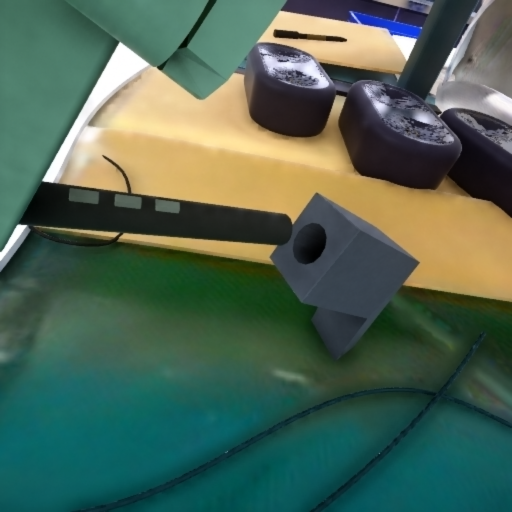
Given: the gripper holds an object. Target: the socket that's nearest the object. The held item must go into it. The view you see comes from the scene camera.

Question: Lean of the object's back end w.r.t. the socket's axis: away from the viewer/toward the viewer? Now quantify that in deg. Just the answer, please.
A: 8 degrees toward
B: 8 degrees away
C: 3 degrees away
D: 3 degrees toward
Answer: B

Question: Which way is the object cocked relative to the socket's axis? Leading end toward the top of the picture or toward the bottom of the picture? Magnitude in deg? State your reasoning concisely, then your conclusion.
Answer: Leading end at (285, 229)
50 mm back along its center line: (120, 212)
If it were straight, that would be at (137, 165)
The difference has a component of 50.9 px toward the bottom of the picture
At about 4.09 px/mm, that's 50.9 / 4.09 = 12.4 mm
Its back end leans asin(12.4 / 50) = 14° that way, so its leading end points toward the top of the picture
Final answer: Up, 14 degrees

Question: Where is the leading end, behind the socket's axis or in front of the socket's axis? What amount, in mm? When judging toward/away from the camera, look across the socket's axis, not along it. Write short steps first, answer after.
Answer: Leading end at (285, 229), socket at (308, 243)
Gap along the axis ≈ 13.9 mm
Pushed straight in, it lands at (312, 241)
Its miss has a component of 2.5 px toward the viewer
Scale that way ≈ 2.05 px/mm
Offset = 2.5 / 2.05 = 1.2 mm
Final answer: In front, 1.2 mm
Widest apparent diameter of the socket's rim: 43 px
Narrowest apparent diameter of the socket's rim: 31 px
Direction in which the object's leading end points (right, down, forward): [0.89, 0.05, 0.46]
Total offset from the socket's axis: 1.7 mm
